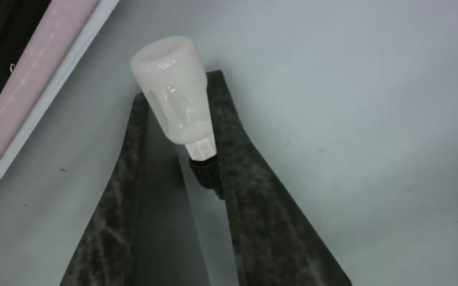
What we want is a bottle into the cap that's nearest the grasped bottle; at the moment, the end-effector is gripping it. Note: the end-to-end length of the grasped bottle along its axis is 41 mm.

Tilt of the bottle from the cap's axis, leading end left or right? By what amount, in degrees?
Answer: left, 1°
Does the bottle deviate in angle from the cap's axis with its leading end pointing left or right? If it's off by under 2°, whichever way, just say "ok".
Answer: ok
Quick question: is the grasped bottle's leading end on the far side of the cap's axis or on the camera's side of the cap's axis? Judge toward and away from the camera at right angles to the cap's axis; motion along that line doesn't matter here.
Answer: camera's side
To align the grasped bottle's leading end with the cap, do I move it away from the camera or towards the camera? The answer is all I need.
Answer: away
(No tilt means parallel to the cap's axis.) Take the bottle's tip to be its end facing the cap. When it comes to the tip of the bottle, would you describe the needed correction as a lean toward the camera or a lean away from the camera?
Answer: Toward
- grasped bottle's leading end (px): [204, 149]
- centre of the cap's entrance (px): [206, 154]
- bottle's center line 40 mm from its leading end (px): [160, 51]
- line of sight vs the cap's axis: 56°
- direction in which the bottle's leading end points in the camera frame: [0.29, 0.75, 0.59]
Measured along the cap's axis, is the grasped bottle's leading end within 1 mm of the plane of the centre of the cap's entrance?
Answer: no
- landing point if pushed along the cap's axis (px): [210, 162]
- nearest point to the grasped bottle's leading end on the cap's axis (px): [200, 141]
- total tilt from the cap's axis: 3°
